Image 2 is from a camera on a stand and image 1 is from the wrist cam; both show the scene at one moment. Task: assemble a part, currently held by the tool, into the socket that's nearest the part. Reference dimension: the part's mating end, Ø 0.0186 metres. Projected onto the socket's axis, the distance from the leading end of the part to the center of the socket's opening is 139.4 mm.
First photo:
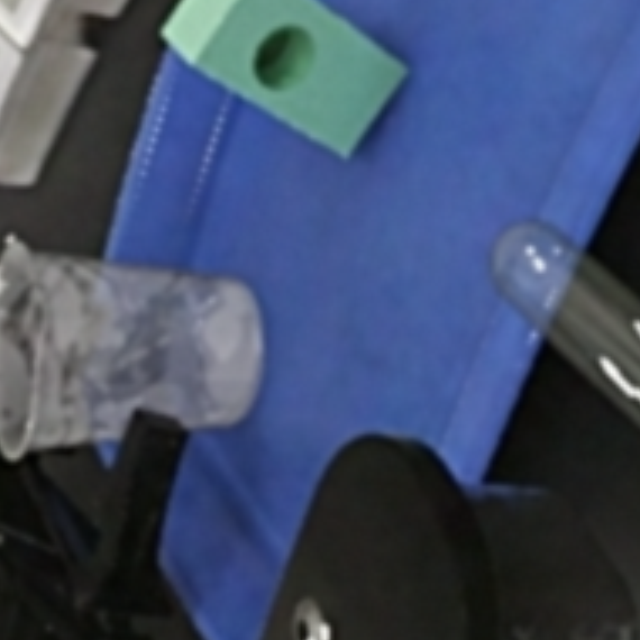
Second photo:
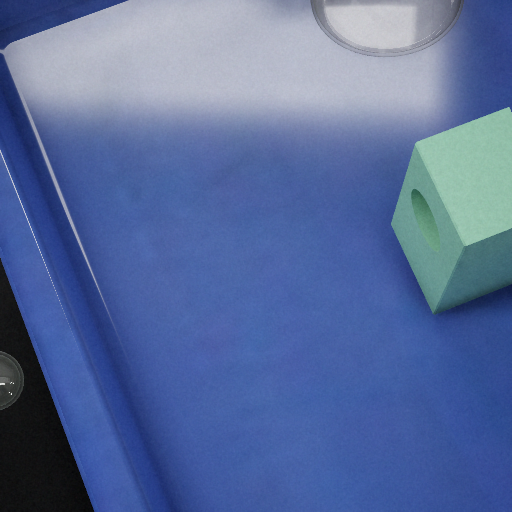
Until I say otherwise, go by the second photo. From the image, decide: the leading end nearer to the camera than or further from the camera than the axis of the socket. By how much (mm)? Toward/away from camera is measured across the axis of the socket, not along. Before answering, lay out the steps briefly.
The second photo: leading end at (21, 370), socket at (425, 220)
The first photo: leading end at (504, 239), socket at (284, 58)
Let g be the gap along the axis, d the offset away from the second photo's camera, and s the offset downward in the second photo
s ≈ -1.9 mm
In the second photo it looks 131.8 mm out along the axis: 0.97 g + 0.25 d = 131.8
In the first photo it looks 61.3 mm out along the axis: 0.52 g + 0.84 d + 0.16 s = 61.3
Solving: g = 139.2 mm, d = -12.8 mm
Final answer: nearer, 12.8 mm

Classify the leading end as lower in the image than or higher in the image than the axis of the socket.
higher

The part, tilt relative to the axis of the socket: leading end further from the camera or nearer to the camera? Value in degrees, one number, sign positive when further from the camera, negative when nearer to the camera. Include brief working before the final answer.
If it were straight, the part would be seen about 92° from end-on
It's seen about 103° from end-on
Its tail end leans 103 - 92 = 11° further from the camera, so its leading end points nearer to the camera
Final answer: -11
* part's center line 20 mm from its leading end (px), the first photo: (565, 294)
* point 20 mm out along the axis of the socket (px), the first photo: (309, 79)
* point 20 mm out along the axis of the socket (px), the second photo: (370, 241)
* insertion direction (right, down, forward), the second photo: [0.92, -0.36, 0.14]
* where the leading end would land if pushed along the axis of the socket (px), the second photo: (432, 211)
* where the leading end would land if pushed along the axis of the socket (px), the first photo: (261, 36)

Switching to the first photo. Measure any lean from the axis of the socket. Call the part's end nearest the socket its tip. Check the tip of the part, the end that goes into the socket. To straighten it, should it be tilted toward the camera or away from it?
Away from it

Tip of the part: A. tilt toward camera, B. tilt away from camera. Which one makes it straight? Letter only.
B
